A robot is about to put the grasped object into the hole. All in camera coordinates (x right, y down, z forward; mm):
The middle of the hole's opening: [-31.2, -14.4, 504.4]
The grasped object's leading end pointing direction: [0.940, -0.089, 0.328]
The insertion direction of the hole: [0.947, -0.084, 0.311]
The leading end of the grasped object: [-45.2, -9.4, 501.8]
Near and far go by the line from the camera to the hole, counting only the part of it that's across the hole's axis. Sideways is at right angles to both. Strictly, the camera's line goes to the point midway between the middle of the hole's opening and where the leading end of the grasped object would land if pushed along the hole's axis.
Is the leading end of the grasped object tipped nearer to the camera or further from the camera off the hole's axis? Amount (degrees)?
Further, 1.0°
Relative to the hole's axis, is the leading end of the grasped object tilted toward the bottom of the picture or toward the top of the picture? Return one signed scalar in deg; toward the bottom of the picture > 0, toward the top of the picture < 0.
-0.3
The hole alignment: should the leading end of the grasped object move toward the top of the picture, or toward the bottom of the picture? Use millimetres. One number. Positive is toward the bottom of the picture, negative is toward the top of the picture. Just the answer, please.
-3.9
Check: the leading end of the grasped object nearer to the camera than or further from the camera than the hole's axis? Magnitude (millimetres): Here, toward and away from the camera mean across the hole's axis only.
Further, 1.8 mm
